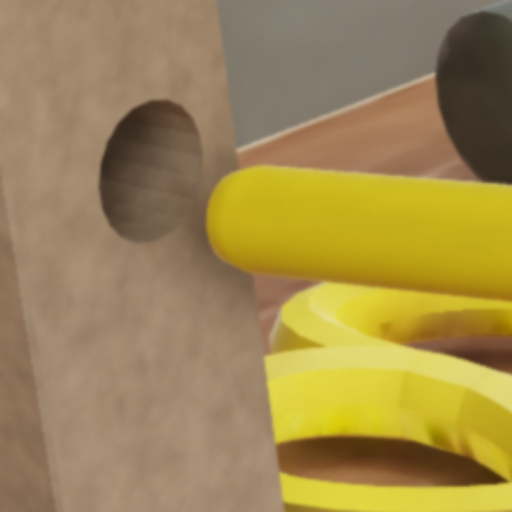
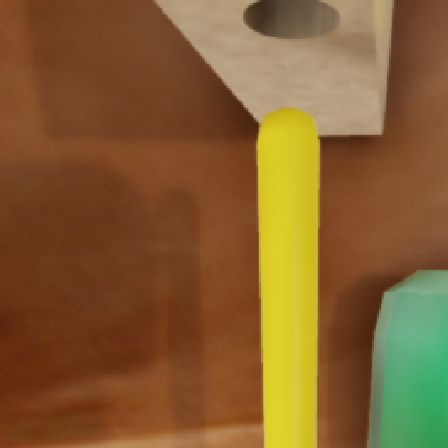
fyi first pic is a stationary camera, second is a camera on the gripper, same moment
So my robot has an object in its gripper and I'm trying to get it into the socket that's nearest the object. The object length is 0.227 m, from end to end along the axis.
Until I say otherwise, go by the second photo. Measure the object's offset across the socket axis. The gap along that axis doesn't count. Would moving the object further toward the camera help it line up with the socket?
Yes
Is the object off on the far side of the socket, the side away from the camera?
Yes
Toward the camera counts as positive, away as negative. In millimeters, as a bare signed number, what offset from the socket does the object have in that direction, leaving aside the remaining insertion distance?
-2.1
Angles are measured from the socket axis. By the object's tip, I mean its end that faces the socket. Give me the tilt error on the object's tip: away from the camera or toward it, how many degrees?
Away from the camera, 5.4°
